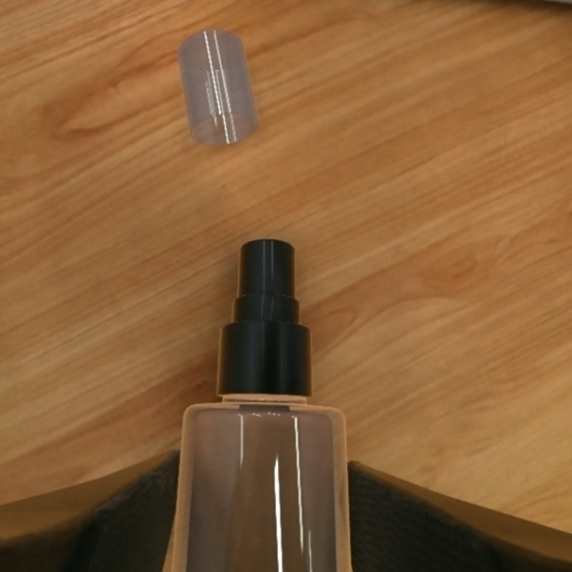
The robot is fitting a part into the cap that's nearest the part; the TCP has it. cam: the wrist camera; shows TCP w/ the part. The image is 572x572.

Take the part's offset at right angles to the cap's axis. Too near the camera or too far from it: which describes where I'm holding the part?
Too near the camera.

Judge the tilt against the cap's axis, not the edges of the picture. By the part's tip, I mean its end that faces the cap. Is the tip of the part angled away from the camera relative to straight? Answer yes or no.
yes

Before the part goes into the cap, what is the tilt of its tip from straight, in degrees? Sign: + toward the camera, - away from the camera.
-13°

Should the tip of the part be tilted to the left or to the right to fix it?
The tip should be tilted to the left.

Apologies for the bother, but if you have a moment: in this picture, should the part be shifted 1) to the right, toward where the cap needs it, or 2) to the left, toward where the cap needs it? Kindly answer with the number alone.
2

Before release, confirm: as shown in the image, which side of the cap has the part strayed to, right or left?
Right
